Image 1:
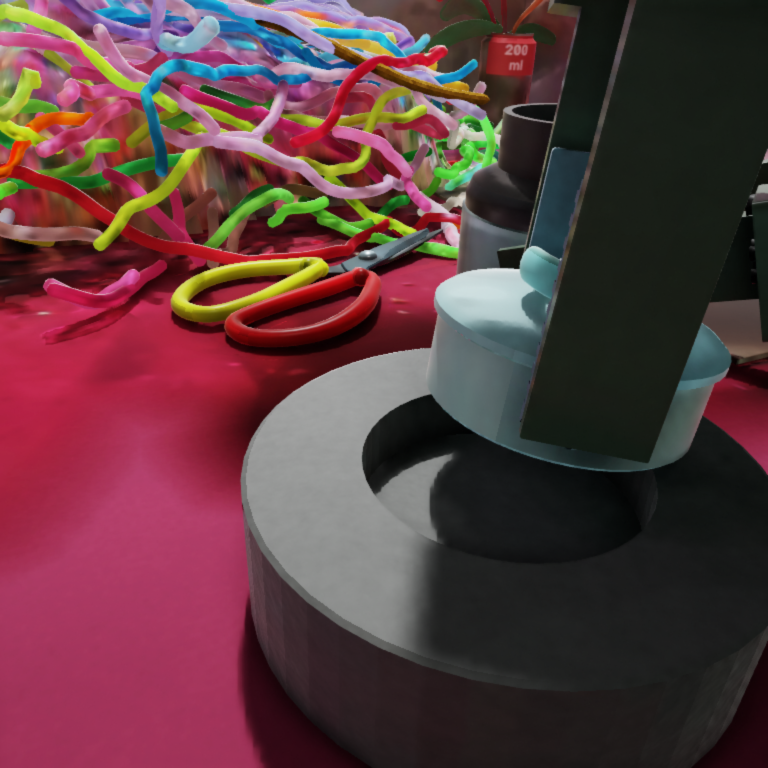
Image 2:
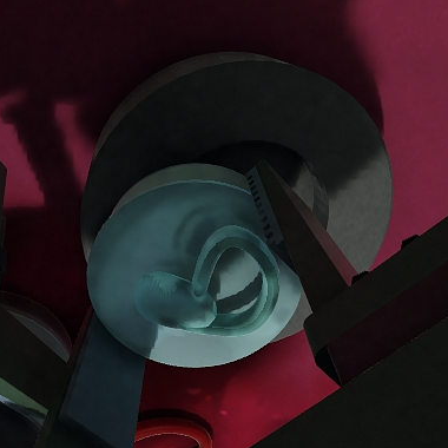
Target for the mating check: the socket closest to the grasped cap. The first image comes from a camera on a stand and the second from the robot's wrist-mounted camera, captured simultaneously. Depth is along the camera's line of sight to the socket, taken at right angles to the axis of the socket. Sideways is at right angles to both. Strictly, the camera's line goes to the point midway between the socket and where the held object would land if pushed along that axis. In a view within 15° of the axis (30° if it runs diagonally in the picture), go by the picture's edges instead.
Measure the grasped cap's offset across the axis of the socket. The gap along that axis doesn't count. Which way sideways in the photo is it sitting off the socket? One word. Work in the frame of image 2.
left

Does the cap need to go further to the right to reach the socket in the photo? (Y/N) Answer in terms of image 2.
Y

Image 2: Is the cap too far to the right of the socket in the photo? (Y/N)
N

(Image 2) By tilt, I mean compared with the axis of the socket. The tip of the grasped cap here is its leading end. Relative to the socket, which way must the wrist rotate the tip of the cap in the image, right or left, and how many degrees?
Left, 7 degrees

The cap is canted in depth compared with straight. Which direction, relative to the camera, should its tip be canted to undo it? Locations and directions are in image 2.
Toward the camera

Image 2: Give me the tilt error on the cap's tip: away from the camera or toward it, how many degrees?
Away from the camera, 3°

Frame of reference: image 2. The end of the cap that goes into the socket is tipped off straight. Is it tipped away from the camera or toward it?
away
